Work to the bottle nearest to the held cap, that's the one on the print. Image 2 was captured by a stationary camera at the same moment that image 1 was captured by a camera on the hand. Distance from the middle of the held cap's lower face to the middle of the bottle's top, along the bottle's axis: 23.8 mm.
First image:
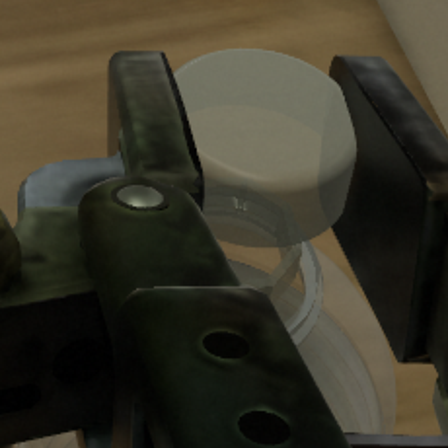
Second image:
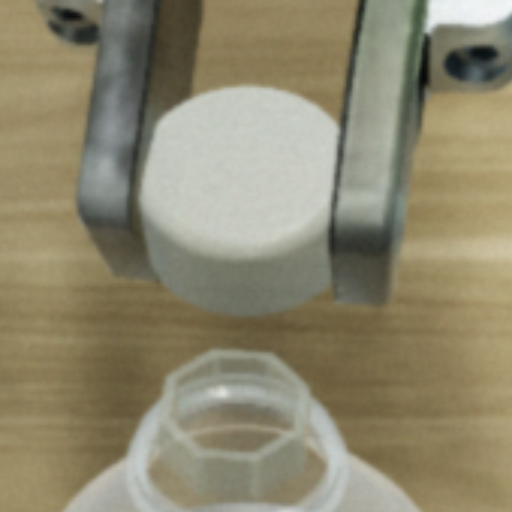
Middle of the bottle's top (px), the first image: [233, 231]
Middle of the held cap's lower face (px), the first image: [248, 172]
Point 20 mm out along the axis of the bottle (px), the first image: [248, 149]
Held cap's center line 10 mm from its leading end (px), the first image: [258, 116]
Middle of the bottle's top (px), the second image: [234, 403]
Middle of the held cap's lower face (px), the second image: [250, 229]
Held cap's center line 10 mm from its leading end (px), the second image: [243, 172]
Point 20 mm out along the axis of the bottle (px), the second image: [231, 288]
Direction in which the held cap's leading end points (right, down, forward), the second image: [0.02, 0.43, 0.90]
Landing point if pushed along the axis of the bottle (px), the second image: [252, 369]
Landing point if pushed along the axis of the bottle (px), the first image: [229, 269]
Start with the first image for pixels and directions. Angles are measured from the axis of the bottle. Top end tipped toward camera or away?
away
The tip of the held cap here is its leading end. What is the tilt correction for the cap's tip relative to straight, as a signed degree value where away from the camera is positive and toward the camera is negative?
+9°
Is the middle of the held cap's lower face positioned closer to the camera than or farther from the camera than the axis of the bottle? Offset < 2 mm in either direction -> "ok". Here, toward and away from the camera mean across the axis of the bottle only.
Closer
